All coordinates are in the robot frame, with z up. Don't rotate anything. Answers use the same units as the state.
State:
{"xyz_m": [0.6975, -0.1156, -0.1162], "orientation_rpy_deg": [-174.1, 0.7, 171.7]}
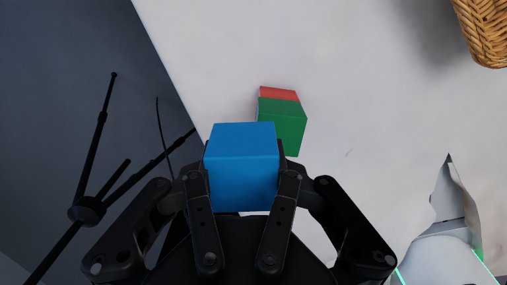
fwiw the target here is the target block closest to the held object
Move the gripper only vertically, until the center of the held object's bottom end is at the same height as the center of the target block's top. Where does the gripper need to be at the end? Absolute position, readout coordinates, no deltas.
[0.6975, -0.1156, -0.1611]
